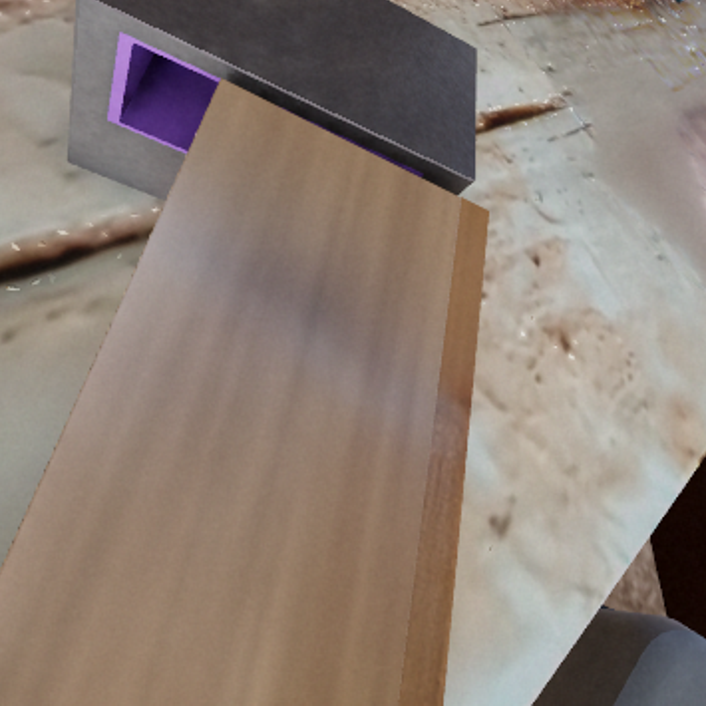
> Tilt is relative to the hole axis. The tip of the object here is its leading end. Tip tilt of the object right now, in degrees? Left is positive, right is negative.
-3.0°
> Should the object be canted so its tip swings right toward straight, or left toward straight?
Left
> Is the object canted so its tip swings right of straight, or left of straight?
Right
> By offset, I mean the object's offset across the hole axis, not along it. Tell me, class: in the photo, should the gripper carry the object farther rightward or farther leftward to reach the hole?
It should carry it farther leftward.
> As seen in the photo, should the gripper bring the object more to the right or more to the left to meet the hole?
It should bring it more to the left.
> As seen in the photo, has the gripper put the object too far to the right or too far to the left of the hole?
It has put it too far to the right.
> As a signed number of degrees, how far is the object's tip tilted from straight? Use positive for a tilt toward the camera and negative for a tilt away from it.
+3.7°
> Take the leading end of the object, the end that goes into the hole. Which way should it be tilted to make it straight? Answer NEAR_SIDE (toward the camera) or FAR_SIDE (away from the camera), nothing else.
FAR_SIDE
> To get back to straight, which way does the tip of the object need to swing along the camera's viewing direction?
Away from the camera
